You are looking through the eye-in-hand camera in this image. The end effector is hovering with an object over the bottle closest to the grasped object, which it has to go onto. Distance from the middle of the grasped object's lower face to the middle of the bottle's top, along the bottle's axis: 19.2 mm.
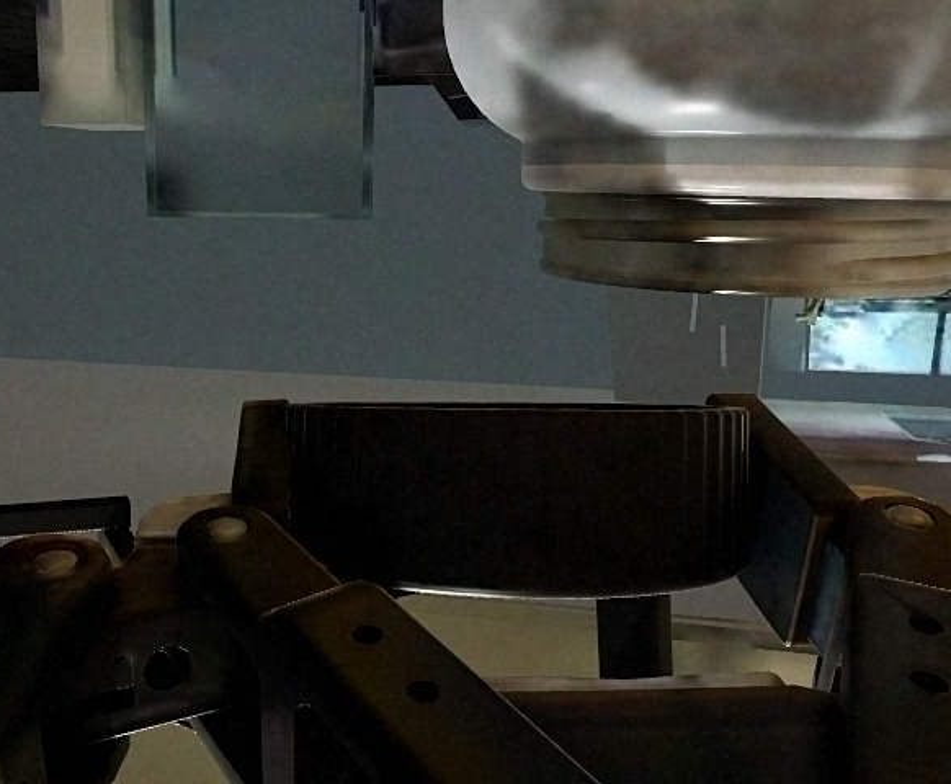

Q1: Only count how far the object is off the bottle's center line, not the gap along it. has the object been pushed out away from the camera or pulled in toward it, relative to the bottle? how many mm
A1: pulled in toward the camera, 15.1 mm
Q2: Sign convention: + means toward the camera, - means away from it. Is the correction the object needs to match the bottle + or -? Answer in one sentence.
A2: The correction is -.
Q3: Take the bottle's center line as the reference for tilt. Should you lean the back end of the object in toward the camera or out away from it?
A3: away
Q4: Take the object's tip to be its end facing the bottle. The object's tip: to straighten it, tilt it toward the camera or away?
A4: Toward, by 10°.
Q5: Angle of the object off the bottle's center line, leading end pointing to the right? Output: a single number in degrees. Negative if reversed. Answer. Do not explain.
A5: -4
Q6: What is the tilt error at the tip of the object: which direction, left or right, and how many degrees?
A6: Left, 4°
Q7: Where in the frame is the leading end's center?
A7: [507, 404]
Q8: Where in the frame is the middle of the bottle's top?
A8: [731, 277]
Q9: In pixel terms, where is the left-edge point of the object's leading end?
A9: [291, 402]
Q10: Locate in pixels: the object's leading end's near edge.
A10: [474, 409]
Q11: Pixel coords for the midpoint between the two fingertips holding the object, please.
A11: [486, 434]
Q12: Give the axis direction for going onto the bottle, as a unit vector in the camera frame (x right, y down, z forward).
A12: [0.02, -0.98, -0.20]
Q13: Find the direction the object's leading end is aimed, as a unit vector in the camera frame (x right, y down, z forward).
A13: [0.01, -1.00, -0.01]
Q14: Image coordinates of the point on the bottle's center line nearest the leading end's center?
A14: [719, 401]
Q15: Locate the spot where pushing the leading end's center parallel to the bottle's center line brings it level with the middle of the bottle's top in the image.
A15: [514, 276]
